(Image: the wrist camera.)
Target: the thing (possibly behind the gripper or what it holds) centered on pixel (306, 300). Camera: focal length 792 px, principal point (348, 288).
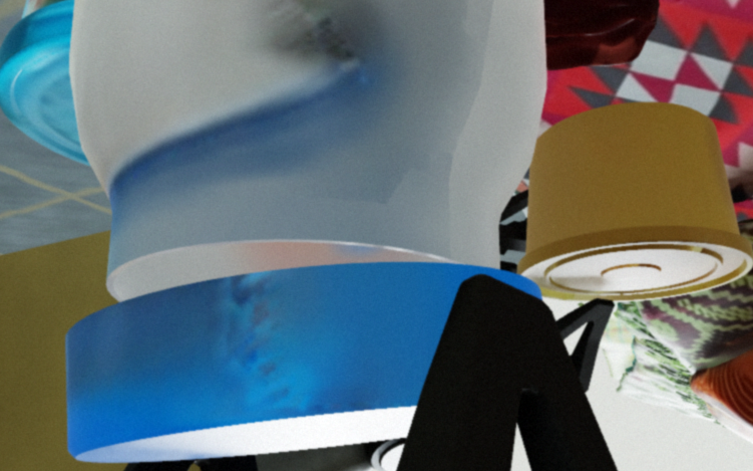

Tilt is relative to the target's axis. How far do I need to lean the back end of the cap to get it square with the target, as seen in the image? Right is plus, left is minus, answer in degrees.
-6.9°
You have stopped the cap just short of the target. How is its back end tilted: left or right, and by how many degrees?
Right, 6.9°
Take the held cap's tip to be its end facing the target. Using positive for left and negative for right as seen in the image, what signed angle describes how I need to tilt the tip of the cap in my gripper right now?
-6.9°
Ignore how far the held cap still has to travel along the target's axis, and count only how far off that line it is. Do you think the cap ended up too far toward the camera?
Yes
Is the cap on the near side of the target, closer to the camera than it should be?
Yes
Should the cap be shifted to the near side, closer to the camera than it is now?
No
